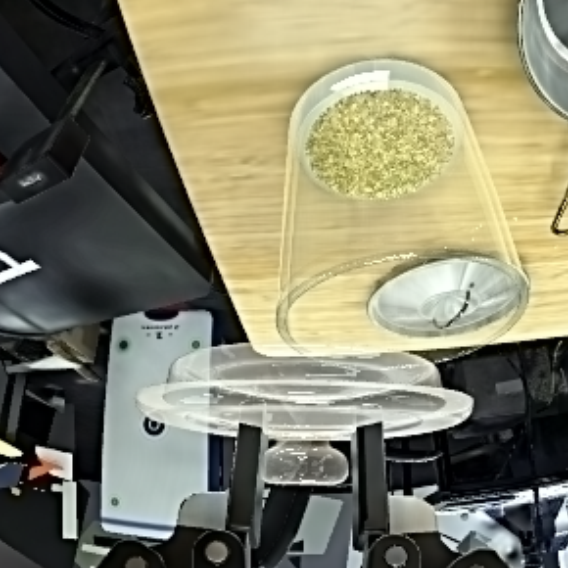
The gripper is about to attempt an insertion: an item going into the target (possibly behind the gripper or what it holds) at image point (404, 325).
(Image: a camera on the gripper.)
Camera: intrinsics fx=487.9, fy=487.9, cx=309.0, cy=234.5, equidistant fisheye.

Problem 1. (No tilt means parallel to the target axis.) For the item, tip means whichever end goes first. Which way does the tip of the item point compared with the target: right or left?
Right
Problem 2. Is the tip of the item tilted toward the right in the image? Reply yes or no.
yes
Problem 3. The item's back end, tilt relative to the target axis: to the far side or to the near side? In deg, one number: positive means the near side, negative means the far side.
-8
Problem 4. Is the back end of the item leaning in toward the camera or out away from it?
away
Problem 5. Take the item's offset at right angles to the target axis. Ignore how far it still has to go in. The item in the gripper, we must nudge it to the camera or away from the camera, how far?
Away from the camera, 18.3 mm.
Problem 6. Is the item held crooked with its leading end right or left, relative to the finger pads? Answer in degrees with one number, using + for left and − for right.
0
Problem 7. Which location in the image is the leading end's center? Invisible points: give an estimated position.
[304, 375]
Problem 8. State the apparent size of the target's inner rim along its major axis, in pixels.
238 px
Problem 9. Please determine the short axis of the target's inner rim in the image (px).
105 px
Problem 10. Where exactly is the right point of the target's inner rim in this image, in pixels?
[518, 314]
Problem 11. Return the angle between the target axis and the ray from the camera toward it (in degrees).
65°
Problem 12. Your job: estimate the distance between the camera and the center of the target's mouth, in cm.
16.6 cm
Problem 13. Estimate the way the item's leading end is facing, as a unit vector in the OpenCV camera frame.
[0.02, -0.88, 0.48]
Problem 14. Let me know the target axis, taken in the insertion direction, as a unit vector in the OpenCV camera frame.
[-0.01, -0.80, 0.59]
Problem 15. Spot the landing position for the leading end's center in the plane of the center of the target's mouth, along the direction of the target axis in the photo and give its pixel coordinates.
[304, 306]
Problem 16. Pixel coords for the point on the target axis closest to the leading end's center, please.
[411, 388]
